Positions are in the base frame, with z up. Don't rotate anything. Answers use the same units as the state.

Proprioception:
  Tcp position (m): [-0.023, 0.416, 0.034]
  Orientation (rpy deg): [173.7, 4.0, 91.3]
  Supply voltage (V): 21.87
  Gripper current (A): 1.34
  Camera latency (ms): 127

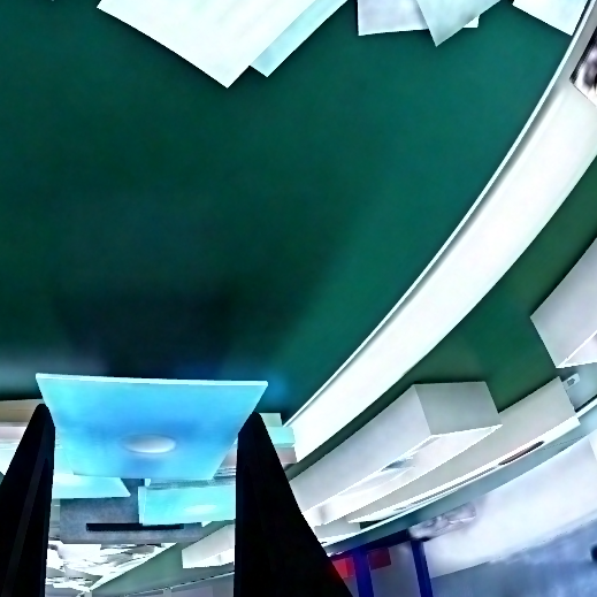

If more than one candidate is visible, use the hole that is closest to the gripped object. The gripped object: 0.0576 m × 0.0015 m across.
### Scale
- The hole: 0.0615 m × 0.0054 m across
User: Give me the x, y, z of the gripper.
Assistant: [-0.023, 0.416, 0.034]
